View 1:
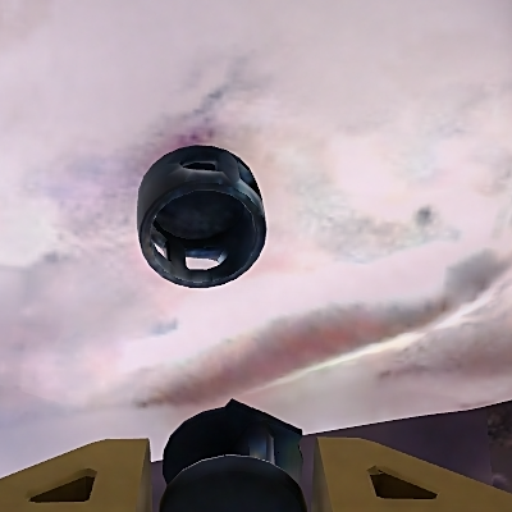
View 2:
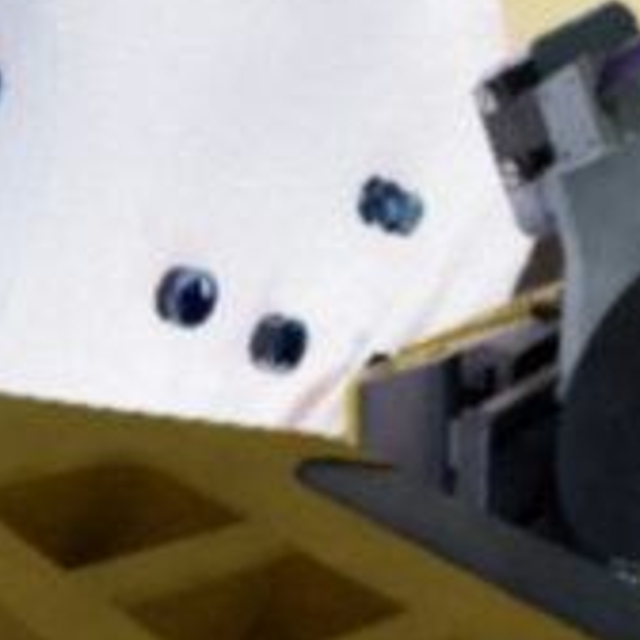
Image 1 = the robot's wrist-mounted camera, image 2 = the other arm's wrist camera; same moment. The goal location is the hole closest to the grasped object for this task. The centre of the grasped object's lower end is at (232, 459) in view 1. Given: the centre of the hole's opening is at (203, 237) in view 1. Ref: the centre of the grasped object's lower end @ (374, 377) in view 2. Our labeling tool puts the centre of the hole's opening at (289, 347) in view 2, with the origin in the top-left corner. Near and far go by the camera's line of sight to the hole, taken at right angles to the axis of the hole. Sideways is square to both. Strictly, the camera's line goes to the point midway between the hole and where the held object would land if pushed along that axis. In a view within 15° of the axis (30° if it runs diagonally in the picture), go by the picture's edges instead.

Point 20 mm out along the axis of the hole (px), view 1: (217, 340)
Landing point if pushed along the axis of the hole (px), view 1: (204, 248)
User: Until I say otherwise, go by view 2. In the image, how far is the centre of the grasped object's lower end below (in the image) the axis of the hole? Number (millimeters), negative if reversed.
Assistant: 1.4
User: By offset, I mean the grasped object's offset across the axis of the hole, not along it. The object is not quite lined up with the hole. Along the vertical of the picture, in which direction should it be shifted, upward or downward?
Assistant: Upward
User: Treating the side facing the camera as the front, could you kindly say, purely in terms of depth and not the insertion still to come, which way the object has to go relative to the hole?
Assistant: Toward the front
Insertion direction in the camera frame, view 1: [-0.10, -0.43, 0.90]
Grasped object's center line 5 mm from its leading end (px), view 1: (232, 501)
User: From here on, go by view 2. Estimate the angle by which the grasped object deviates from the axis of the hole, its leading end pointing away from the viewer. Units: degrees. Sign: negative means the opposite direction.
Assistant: 5
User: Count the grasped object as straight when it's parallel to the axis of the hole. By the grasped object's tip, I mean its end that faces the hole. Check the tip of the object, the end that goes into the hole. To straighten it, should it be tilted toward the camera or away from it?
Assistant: Toward the camera
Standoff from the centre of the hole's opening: 35.4 mm
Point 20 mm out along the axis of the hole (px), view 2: (336, 360)
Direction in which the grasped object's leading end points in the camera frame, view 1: [0.00, -0.41, 0.91]
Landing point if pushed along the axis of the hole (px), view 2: (290, 353)
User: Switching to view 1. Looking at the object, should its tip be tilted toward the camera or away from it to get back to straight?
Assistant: toward
